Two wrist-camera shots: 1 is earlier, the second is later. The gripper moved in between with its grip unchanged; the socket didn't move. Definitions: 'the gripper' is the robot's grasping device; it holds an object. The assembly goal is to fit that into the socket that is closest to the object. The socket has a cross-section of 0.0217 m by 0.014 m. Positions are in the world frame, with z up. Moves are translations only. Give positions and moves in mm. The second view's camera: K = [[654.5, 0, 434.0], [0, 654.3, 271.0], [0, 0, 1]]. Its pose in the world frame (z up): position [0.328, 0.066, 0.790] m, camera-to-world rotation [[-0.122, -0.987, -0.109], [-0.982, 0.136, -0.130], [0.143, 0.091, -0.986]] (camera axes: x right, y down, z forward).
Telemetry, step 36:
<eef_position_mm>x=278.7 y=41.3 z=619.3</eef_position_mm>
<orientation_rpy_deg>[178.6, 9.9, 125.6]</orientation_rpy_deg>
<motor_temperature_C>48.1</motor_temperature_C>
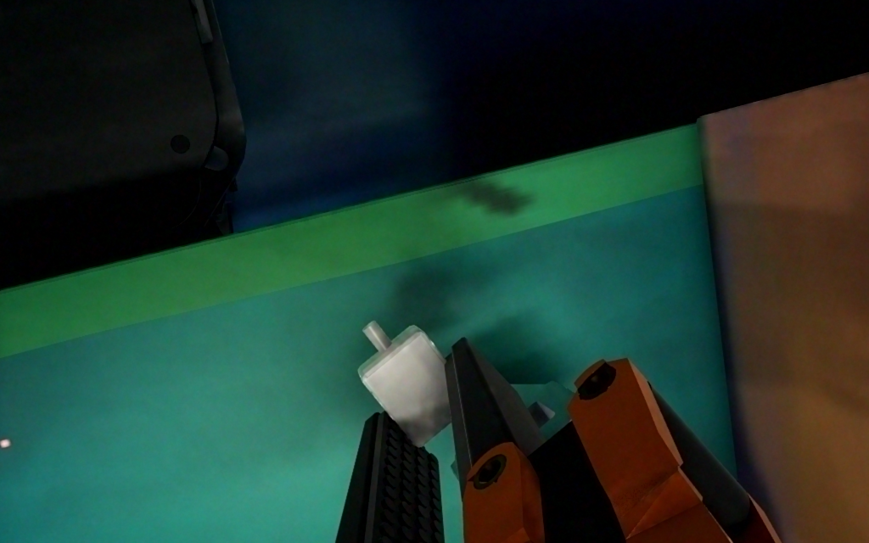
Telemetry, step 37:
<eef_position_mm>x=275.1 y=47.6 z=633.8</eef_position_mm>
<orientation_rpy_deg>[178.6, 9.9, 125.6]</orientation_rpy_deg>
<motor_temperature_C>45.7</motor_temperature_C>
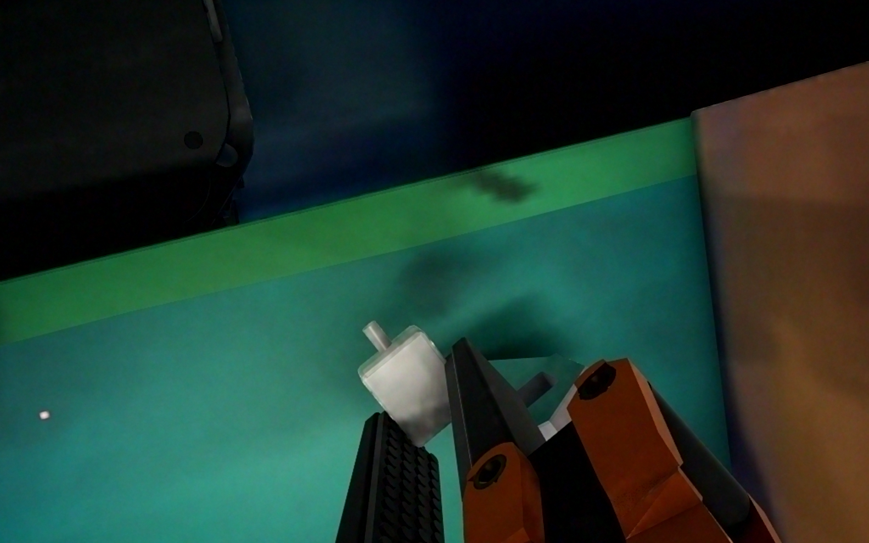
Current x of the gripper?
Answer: 275.1
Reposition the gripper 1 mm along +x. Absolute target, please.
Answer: x=276.1 y=47.6 z=633.8
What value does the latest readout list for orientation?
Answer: [178.6, 9.9, 125.6]
